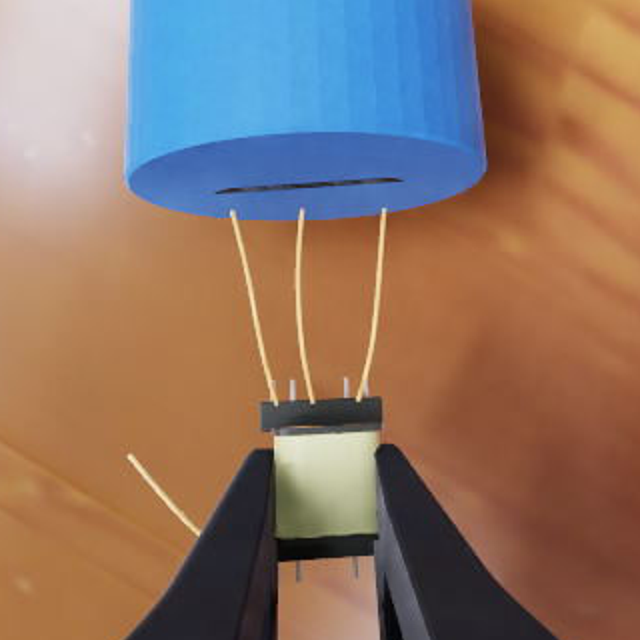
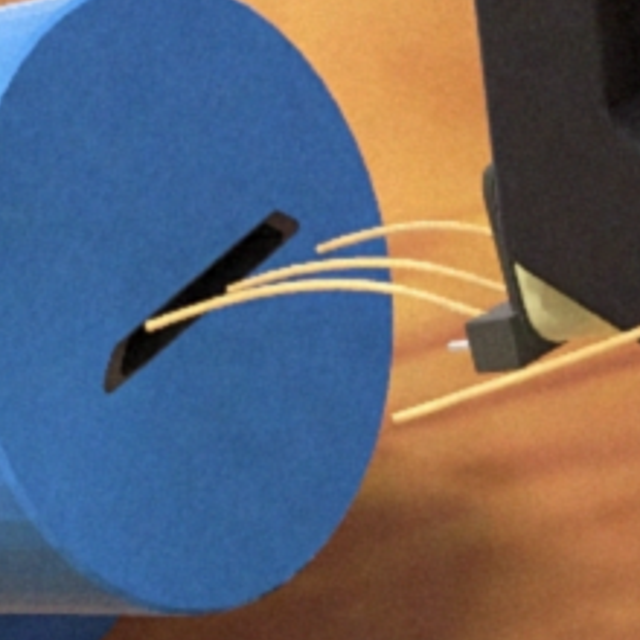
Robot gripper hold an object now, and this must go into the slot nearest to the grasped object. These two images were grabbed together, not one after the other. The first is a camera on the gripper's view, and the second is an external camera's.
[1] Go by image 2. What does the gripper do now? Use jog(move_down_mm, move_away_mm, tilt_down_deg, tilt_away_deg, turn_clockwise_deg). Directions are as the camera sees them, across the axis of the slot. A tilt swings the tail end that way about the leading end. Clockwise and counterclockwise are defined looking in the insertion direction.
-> jog(0.3, -0.1, 1, 0, -13)
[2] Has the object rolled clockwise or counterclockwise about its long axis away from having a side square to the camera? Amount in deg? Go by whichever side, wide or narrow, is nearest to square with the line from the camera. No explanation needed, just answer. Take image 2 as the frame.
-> counterclockwise, 11°
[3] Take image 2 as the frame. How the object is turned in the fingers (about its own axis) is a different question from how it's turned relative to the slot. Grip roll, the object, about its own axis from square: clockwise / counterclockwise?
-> clockwise
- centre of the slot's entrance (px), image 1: [307, 185]
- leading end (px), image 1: [309, 209]
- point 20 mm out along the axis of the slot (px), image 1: [312, 325]
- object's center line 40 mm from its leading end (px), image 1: [321, 512]
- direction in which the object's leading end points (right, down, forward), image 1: [-0.05, -0.95, 0.30]
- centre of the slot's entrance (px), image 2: [202, 292]
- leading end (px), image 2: [236, 285]
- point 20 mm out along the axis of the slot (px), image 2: [400, 272]
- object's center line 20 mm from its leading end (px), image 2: [437, 256]
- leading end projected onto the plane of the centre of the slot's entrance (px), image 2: [203, 288]
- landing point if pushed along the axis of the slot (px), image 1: [308, 185]
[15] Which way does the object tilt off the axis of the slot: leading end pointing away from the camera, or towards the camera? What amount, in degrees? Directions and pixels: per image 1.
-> away, 1°
